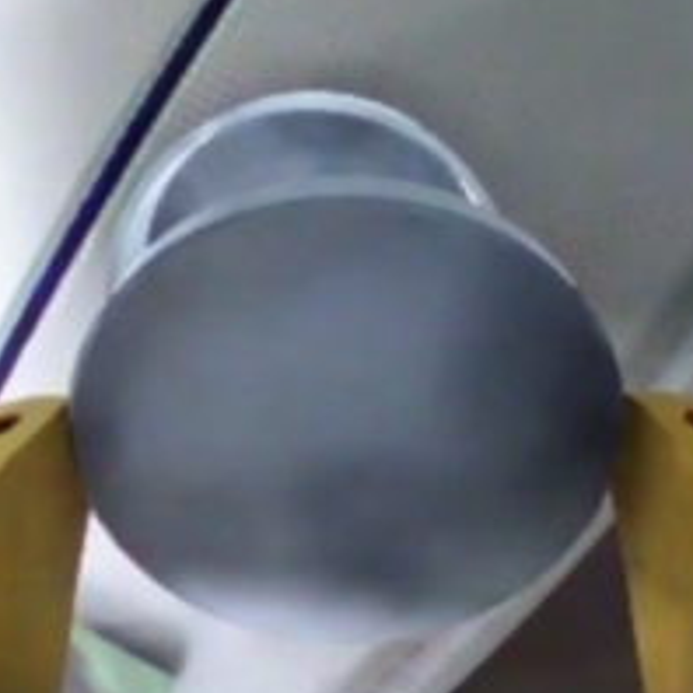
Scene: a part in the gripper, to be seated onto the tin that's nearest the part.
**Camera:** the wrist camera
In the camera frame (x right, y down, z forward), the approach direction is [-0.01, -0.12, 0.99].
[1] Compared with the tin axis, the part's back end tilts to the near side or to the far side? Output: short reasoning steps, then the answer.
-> If it were straight, the part would be seen about 27° from end-on
It's seen about 35° from end-on
Its back end leans 35 - 27 = 8° to the far side, so its leading end points to the near side
So: far side
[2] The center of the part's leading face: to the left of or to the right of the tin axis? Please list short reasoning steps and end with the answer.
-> Leading end at [346, 433], tin at [308, 307]
Gap along the axis ≈ 24.9 mm
Pushed straight on, it lands at [345, 360]
Its miss has a component of 40.4 px right
Scale that way ≈ 6.45 px/mm
Offset = 40.4 / 6.45 = 6.3 mm
So: right
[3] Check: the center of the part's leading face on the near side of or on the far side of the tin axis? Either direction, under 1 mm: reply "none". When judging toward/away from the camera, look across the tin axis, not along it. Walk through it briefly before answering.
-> Leading end at [346, 433], tin at [308, 307]
Gap along the axis ≈ 24.9 mm
Pushed straight on, it lands at [345, 360]
Its miss has a component of 50.4 px to the far side
Scale that way ≈ 6.0 px/mm
Offset = 50.4 / 6.0 = 8.4 mm
So: far side
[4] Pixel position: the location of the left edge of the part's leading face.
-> [83, 409]
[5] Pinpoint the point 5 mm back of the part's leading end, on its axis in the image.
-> [346, 456]
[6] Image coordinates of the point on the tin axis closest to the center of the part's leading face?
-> [299, 369]
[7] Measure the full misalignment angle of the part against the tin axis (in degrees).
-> 8
